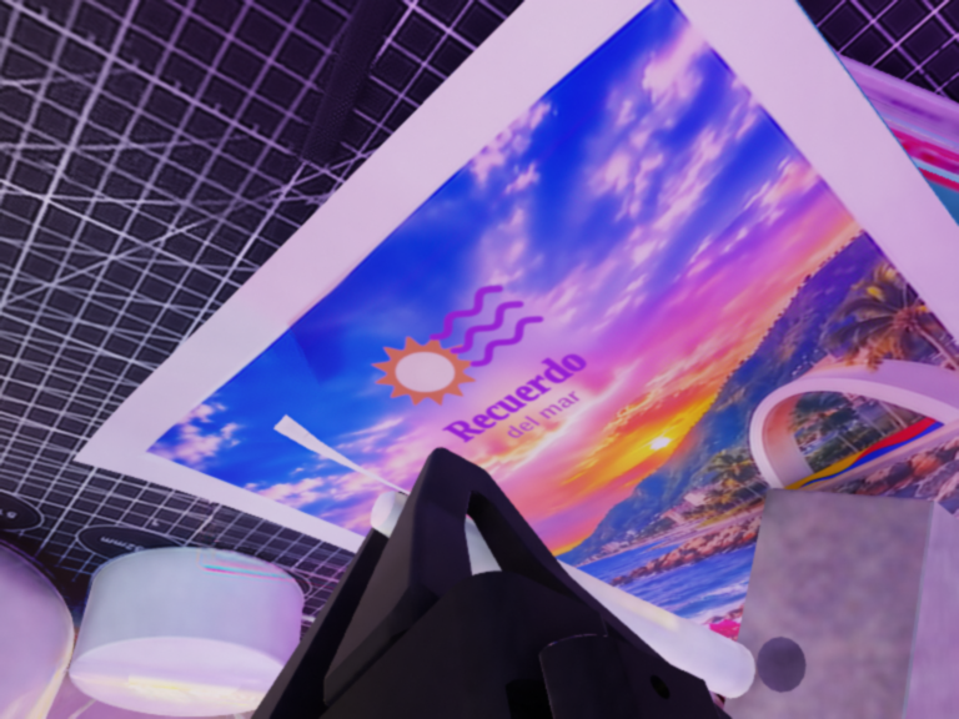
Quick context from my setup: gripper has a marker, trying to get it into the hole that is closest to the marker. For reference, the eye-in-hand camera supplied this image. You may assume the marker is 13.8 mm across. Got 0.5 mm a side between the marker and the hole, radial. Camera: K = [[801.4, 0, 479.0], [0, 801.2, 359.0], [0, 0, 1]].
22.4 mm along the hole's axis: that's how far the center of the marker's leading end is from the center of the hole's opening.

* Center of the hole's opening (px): (780, 664)
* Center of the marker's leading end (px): (735, 671)
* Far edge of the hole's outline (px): (757, 654)
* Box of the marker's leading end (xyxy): [714, 644, 758, 699]
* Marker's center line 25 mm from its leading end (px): (672, 643)
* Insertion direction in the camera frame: [0.72, 0.43, 0.55]
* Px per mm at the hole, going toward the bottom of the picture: 3.7
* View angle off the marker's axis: 39°
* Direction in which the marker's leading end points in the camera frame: [0.77, 0.46, 0.44]
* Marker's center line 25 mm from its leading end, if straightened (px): (680, 650)
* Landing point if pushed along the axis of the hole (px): (779, 688)
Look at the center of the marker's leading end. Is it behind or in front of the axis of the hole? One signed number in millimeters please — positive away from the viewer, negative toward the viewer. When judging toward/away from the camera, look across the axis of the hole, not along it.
-2
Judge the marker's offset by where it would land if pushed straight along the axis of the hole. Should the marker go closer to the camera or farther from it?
Farther
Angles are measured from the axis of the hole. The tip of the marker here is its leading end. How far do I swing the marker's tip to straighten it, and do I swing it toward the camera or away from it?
7°, away from the camera
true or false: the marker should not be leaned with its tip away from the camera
false
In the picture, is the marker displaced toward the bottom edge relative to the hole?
Yes
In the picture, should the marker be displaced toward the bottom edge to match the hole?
No
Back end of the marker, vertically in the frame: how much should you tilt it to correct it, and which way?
2°, down
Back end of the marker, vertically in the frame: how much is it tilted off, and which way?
2°, up
